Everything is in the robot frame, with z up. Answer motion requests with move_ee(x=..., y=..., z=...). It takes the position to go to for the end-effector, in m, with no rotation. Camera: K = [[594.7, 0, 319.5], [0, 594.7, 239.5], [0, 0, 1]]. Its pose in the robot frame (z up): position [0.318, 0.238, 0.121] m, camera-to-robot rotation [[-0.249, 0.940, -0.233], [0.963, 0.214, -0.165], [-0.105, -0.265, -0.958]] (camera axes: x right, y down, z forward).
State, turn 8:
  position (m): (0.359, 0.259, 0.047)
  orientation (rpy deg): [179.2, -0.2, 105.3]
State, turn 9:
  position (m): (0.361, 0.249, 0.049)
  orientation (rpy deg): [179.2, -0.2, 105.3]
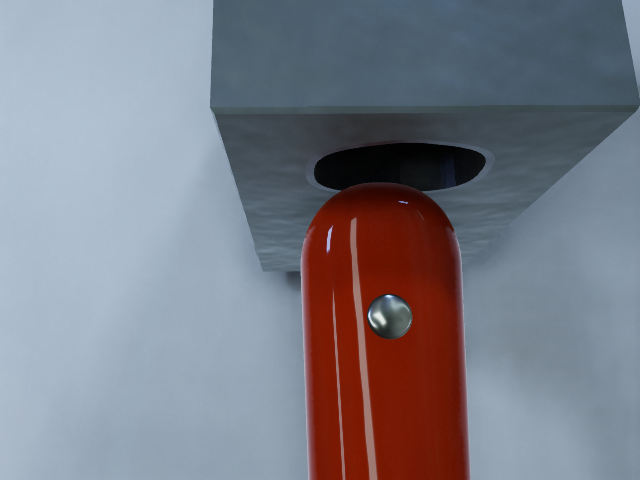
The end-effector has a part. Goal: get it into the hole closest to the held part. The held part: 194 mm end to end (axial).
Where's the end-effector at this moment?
(0.361, 0.249, 0.049)
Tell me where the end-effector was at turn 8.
(0.359, 0.259, 0.047)
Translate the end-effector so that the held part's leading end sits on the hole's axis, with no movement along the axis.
move_ee(x=0.360, y=0.251, z=0.051)
